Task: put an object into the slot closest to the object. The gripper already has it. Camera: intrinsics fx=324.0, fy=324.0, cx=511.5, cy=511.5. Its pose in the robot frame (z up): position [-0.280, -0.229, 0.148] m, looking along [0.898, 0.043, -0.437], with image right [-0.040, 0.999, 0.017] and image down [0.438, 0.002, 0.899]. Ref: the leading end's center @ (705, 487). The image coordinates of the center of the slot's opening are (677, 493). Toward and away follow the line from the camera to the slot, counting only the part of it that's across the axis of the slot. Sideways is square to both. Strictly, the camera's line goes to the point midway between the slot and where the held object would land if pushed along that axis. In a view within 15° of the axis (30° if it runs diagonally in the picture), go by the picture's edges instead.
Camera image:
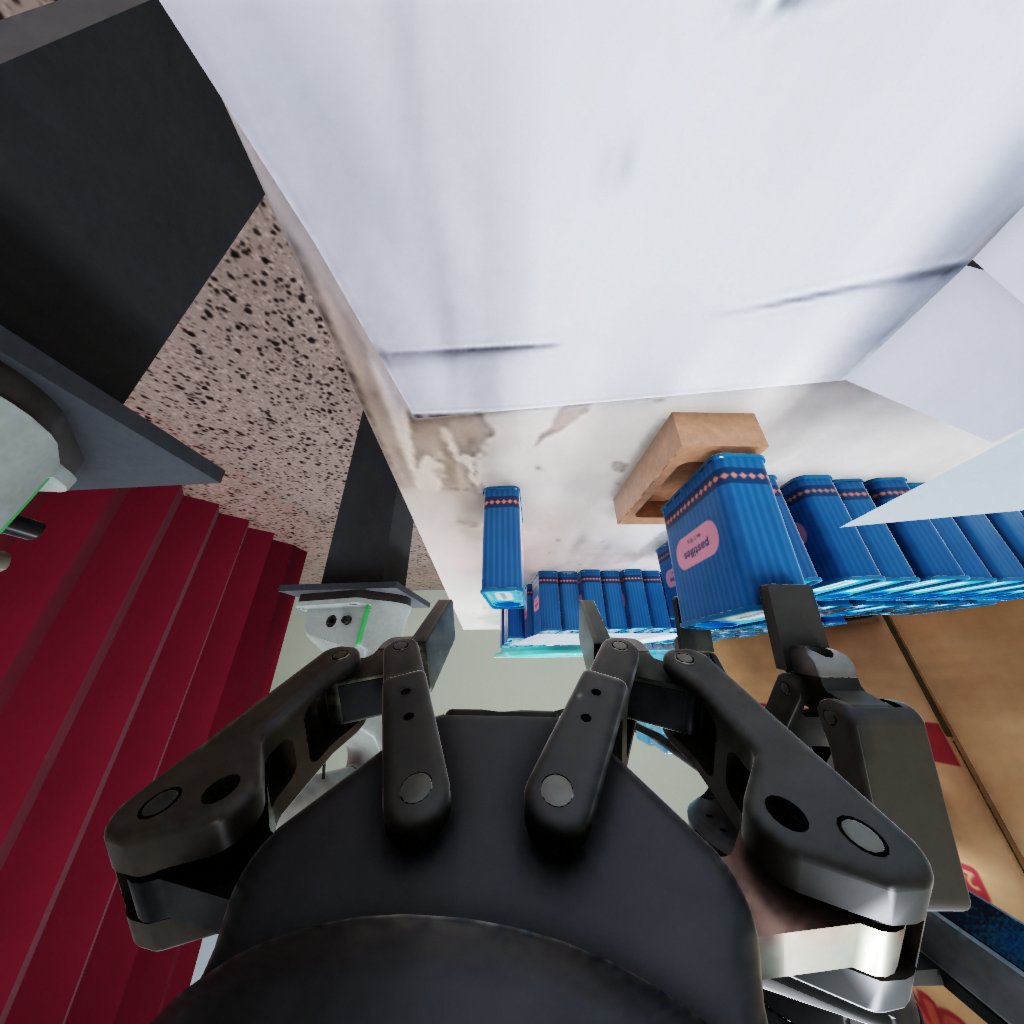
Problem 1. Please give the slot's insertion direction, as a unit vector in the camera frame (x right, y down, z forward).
[-0.02, -0.90, 0.44]
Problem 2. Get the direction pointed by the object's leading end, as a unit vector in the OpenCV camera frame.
[0.05, -0.90, 0.43]
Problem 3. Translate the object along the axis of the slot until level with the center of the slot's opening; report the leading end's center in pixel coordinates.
(703, 481)
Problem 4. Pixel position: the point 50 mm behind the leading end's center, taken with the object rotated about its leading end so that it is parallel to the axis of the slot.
(726, 553)
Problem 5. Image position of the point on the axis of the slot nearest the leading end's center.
(679, 499)
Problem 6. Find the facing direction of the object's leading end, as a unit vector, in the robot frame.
[-0.01, 0.07, -1.00]
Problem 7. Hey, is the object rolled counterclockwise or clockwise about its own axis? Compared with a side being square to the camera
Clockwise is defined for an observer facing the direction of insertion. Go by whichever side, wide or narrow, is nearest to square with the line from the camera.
Clockwise
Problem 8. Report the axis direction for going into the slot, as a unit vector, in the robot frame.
[0.00, 0.00, -1.00]
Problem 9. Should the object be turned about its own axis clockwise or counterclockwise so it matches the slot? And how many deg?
Clockwise, 2°
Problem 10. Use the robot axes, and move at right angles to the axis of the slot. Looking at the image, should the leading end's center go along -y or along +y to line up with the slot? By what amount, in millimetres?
-y, 9.7 mm
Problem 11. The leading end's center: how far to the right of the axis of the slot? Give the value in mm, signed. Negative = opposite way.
18.5
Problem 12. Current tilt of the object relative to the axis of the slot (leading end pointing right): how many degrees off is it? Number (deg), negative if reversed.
3
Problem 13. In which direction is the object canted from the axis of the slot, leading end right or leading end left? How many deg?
Right, 3°
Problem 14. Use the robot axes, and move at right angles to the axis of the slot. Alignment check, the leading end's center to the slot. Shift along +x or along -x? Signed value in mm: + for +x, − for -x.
18.4
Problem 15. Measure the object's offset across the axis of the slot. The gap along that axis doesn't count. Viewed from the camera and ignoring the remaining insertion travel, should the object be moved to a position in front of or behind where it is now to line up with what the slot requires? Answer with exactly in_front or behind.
behind
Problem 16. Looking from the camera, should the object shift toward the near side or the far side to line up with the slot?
Far side
